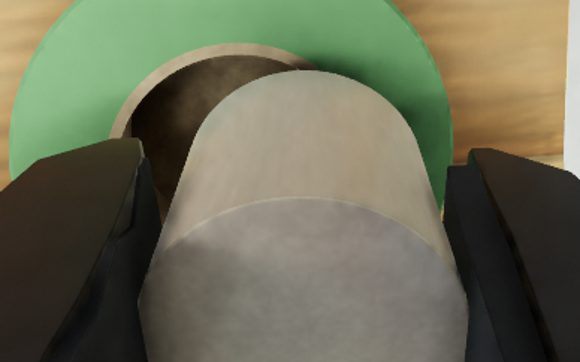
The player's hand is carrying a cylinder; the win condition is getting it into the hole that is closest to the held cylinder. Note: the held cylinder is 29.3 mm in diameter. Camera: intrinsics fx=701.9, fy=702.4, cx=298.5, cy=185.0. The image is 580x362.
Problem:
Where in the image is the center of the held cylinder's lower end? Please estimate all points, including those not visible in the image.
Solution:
[304, 181]
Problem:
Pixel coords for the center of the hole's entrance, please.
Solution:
[239, 173]
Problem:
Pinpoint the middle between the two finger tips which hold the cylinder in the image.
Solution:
[303, 245]
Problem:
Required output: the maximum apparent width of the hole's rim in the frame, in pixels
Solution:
241 px
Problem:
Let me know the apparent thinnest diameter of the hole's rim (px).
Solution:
222 px
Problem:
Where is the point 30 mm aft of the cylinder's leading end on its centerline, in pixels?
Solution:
[302, 342]
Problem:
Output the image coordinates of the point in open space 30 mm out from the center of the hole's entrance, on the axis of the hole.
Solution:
[254, 296]
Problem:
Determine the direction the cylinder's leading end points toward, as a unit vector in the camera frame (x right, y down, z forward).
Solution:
[0.01, -0.47, 0.88]
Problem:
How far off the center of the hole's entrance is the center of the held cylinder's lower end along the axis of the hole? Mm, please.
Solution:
4.7 mm
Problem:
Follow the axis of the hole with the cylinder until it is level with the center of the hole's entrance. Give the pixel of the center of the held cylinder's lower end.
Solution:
[300, 167]
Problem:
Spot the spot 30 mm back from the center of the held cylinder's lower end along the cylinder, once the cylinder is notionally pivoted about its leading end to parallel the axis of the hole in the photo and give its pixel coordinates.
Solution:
[349, 315]
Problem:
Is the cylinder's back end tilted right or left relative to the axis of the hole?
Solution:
left
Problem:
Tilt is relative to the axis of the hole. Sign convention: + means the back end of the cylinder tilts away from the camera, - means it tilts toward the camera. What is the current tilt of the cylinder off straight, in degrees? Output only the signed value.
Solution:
+3.6
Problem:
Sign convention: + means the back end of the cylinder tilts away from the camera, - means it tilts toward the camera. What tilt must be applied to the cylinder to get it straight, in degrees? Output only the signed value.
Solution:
-3.6
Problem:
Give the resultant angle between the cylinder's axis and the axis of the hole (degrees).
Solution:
9.2°
